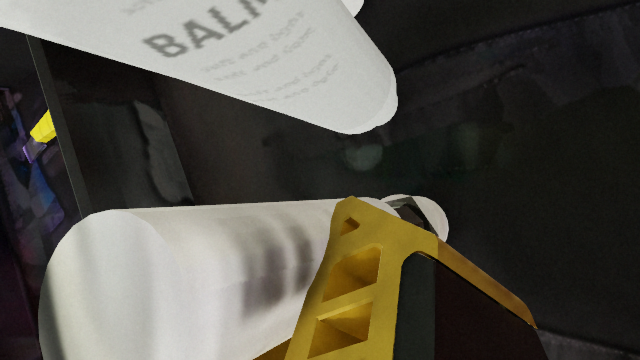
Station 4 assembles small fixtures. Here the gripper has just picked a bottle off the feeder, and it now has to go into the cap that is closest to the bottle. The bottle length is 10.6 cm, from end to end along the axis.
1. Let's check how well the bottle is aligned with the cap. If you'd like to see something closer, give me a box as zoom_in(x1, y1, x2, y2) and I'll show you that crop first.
zoom_in(270, 150, 450, 330)
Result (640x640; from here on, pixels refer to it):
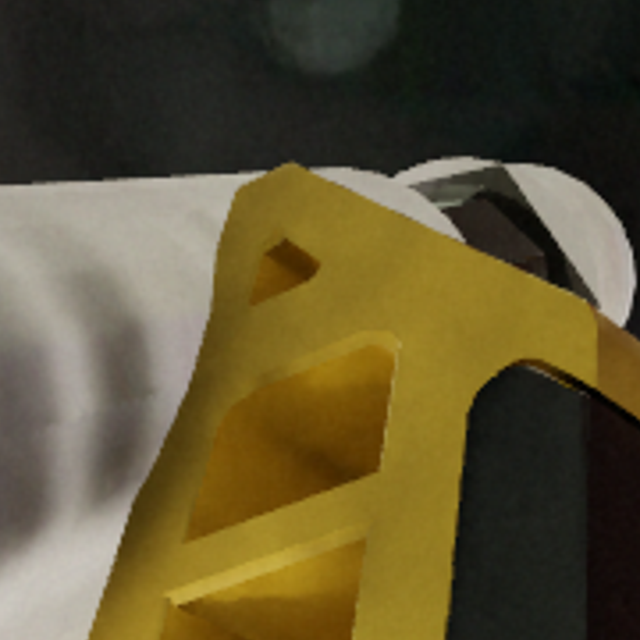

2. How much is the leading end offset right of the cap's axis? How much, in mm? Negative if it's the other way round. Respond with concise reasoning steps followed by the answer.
Leading end at [457, 295], cap at [463, 294]
Gap along the axis ≈ 1.9 mm
Pushed straight in, it lands at [463, 294]
Its miss has a component of 0.2 px left
Scale that way ≈ 11.36 px/mm
Offset = 0.2 / 11.36 = 0.0 mm
Final answer: 0.0

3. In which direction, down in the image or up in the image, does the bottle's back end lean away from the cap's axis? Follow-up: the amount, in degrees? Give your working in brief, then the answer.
Leading end at [457, 295]
50 mm back along its center line: [160, 386]
If it were straight, that would be at [263, 346]
The difference has a component of 46.0 px down in the image
At about 16.11 px/mm, that's 46.0 / 16.11 = 2.9 mm
Its back end leans asin(2.9 / 50) = 3° that way, so its leading end points up in the image
Final answer: Down, 3°

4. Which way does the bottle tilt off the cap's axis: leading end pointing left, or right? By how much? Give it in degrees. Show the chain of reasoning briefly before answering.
Leading end at [457, 295]
50 mm back along its center line: [160, 386]
If it were straight, that would be at [263, 346]
The difference has a component of 106.5 px left
At about 15.0 px/mm, that's 106.5 / 15.0 = 7.1 mm
Its back end leans asin(7.1 / 50) = 8° that way, so its leading end points right
Final answer: Right, 8°
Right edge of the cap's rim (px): [572, 297]
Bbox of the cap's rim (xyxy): [358, 185, 572, 403]
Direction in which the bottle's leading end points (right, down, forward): [0.50, -0.03, 0.86]
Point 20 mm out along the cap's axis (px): [401, 310]
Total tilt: 9°
